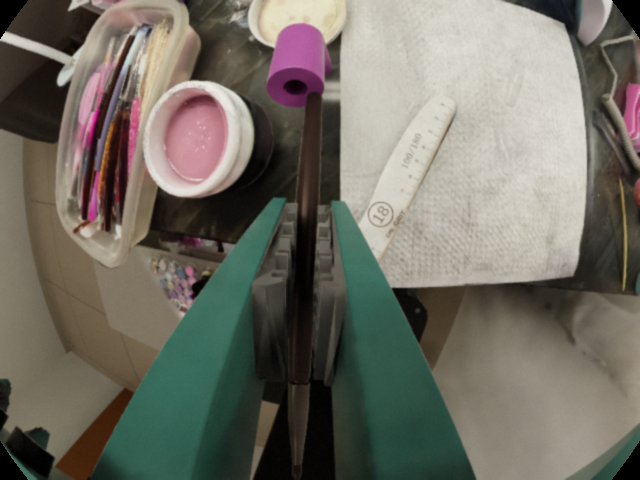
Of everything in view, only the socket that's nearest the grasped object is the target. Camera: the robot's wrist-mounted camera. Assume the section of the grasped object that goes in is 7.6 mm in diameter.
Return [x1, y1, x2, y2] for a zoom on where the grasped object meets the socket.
[270, 50, 370, 150]
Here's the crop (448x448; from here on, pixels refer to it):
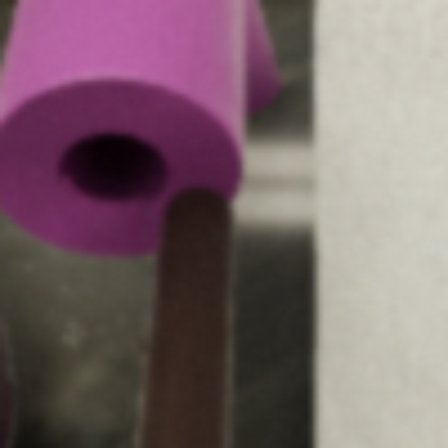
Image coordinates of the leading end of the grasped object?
(200, 200)
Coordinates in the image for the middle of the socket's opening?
(112, 173)
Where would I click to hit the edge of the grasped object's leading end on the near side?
(202, 179)
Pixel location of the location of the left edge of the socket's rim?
(56, 172)
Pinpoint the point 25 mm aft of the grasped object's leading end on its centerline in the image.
(183, 429)
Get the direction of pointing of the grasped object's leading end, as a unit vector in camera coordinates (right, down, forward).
[0.05, -0.99, 0.15]
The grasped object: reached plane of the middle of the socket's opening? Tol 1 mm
Yes
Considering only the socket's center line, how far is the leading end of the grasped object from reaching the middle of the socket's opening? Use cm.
0.02 cm
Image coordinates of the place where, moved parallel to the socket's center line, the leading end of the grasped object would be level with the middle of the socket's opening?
(200, 199)
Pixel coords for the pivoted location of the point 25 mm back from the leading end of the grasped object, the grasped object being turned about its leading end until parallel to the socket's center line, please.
(193, 414)
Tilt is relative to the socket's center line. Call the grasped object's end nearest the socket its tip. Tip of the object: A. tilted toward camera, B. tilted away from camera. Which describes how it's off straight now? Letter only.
A
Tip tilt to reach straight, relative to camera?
5.6° away from the camera.
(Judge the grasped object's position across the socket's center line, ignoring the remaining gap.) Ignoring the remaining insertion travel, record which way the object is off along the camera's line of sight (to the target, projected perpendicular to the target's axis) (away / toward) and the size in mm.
Away, 2.8 mm
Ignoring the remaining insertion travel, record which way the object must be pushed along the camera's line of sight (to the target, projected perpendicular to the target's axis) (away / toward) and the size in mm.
Toward, 2.8 mm
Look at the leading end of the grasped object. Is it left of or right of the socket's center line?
Right
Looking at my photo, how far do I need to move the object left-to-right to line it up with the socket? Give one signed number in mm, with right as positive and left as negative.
-8.0 mm
